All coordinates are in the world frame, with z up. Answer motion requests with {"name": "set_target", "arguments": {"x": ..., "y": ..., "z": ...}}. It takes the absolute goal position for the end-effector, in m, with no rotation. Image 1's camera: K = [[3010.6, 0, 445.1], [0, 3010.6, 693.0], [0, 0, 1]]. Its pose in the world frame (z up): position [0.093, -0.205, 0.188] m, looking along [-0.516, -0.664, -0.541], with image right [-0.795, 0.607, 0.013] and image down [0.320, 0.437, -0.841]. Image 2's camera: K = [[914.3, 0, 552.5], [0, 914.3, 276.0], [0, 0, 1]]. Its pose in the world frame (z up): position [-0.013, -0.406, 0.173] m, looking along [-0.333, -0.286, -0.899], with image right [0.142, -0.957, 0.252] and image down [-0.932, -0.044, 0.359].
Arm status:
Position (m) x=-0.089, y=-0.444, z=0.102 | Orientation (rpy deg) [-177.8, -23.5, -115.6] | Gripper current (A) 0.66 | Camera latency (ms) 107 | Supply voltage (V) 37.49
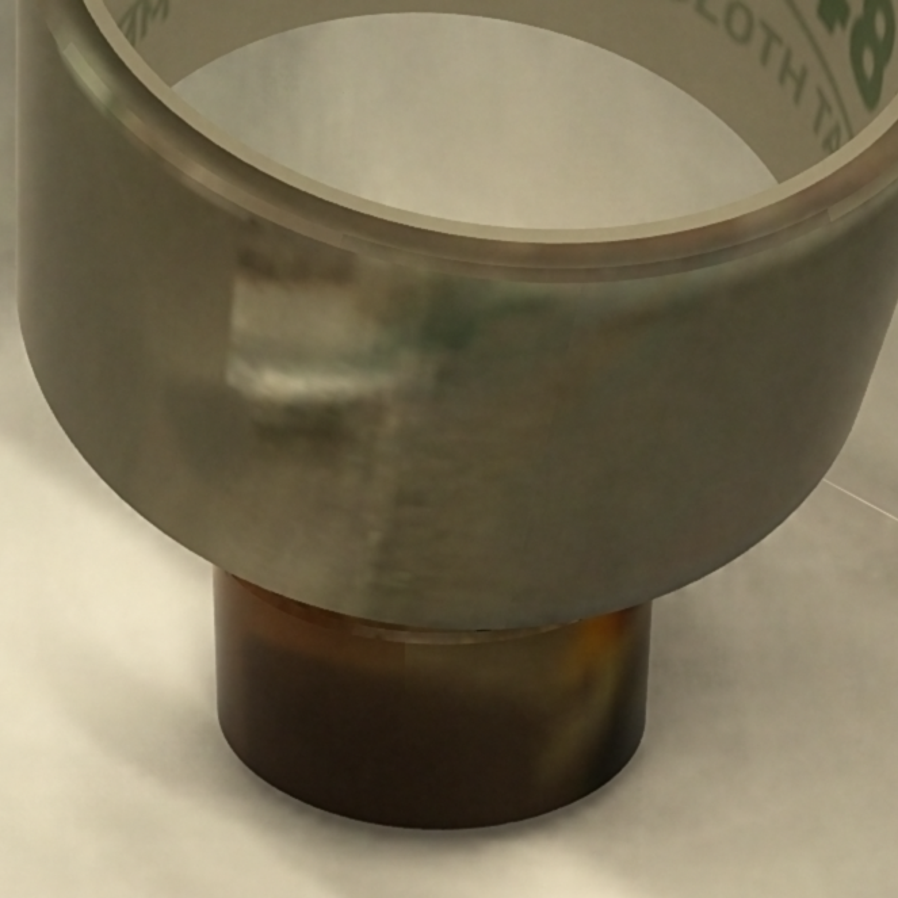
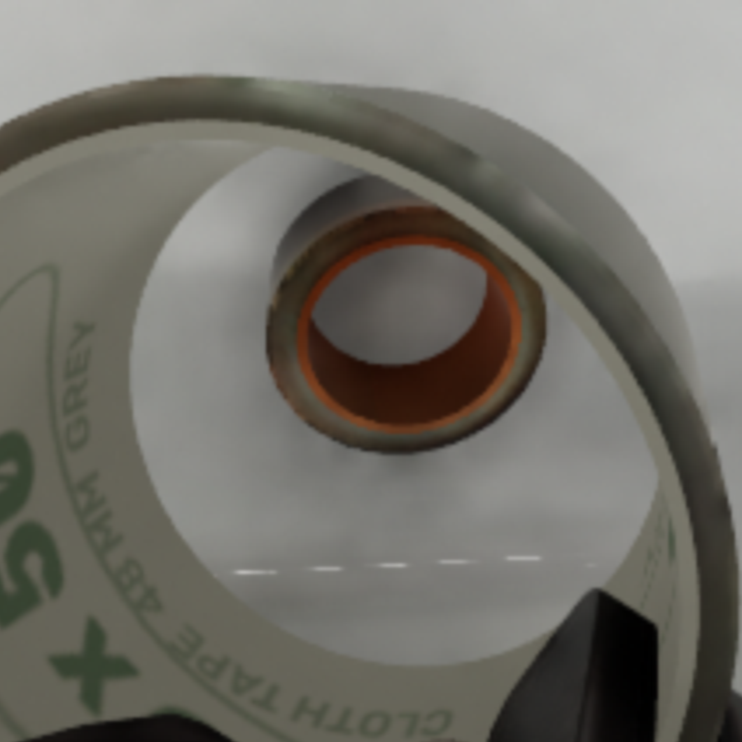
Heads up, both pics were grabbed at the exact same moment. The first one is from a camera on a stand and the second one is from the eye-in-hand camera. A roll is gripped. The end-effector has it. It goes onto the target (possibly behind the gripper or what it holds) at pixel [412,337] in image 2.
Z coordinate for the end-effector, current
0.102
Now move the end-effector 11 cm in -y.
{"name": "set_target", "arguments": {"x": -0.089, "y": -0.554, "z": 0.102}}
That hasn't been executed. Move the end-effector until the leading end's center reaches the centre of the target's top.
{"name": "set_target", "arguments": {"x": -0.092, "y": -0.451, "z": 0.070}}
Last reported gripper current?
0.66 A
